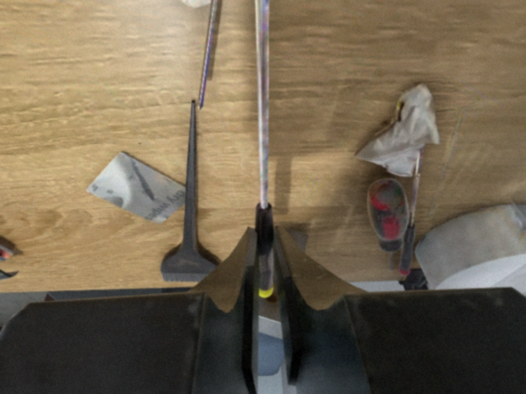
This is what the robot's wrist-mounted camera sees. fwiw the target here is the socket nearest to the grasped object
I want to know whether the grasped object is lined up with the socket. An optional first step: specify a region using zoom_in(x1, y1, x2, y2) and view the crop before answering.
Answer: zoom_in(220, 250, 320, 350)
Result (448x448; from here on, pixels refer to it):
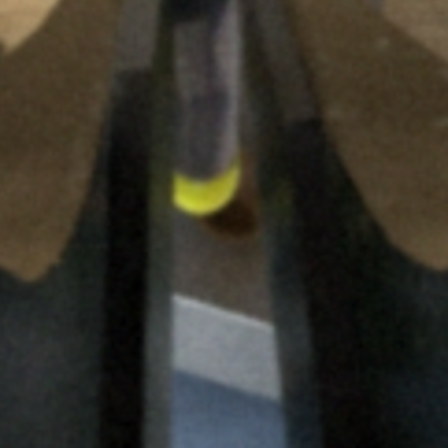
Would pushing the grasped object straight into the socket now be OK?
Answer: No. Swing the grasped object's rear end 7° right and 3° away from the camera, pivoting on its leading end. Shift the grasped object 5 mm right and 3 mm away from the camera. Then guide it straight in.
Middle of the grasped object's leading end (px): [200, 181]
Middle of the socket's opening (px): [233, 195]
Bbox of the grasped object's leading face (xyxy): [165, 147, 236, 216]
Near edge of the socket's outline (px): [221, 232]
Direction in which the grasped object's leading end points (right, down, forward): [0.01, 0.64, 0.77]
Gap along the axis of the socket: 8 mm
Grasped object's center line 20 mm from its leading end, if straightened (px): [220, 119]
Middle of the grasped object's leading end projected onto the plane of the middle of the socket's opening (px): [193, 204]
